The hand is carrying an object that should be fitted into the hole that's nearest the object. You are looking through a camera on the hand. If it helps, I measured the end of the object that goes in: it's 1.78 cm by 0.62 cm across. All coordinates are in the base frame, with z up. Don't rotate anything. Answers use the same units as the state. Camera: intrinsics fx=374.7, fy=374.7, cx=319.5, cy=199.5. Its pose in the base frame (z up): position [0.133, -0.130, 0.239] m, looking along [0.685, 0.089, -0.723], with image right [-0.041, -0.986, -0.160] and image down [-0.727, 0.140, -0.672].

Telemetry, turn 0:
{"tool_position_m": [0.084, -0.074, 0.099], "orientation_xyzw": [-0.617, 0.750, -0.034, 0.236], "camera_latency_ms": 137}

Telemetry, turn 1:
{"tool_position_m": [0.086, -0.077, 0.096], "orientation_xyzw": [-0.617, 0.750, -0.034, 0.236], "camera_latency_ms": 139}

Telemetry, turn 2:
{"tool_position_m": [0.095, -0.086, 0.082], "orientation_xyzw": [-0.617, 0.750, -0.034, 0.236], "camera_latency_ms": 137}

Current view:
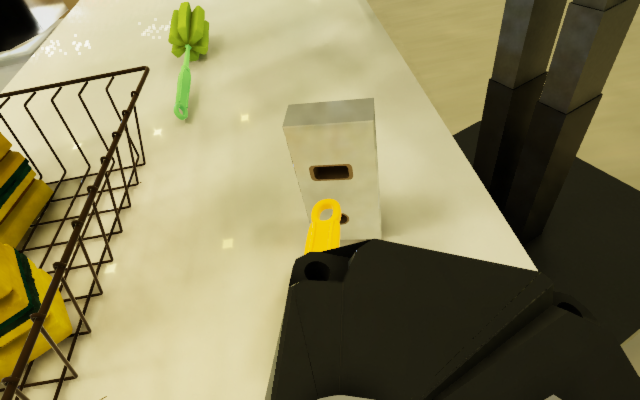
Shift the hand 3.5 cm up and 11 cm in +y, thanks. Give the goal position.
[0.095, 0.024, 0.117]
